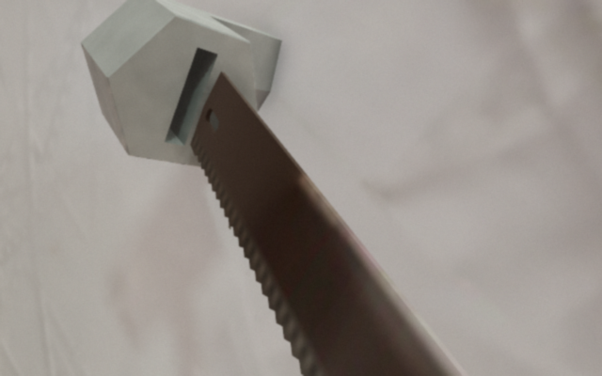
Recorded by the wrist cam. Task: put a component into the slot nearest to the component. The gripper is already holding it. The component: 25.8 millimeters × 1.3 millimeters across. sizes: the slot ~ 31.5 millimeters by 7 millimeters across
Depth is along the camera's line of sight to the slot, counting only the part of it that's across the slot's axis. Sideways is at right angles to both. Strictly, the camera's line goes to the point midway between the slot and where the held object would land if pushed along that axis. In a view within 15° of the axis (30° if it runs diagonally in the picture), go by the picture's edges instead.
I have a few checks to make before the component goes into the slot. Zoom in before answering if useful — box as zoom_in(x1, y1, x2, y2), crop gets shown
zoom_in(120, 0, 390, 270)
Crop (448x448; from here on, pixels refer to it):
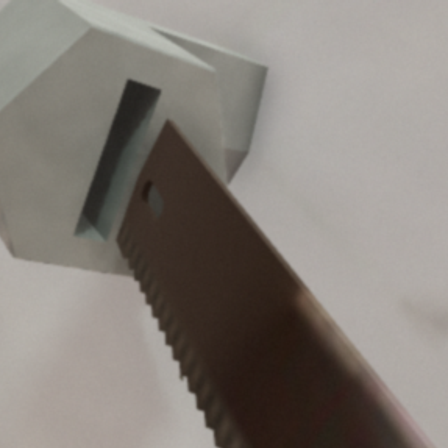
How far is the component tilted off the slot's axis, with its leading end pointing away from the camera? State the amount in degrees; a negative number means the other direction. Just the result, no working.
+6
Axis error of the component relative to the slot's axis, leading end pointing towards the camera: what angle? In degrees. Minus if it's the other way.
-6
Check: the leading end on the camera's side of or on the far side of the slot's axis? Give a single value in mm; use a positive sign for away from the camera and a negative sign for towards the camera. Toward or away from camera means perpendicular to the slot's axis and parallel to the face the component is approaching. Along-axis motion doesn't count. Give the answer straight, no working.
+3.9
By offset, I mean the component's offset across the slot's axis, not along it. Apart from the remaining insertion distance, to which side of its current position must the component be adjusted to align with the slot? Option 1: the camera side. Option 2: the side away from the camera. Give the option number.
1
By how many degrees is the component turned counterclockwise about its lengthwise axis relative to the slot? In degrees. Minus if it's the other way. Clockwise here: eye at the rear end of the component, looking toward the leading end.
-1
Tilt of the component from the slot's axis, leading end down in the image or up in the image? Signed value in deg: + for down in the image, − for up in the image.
-6
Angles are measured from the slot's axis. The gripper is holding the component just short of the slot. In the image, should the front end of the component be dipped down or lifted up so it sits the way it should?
down
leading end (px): (141, 177)
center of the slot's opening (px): (116, 164)
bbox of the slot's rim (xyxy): [72, 78, 161, 242]
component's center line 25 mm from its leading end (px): (177, 236)
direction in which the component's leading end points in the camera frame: [-0.39, -0.51, 0.77]
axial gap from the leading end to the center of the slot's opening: 3.1 mm
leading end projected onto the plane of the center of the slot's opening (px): (135, 171)
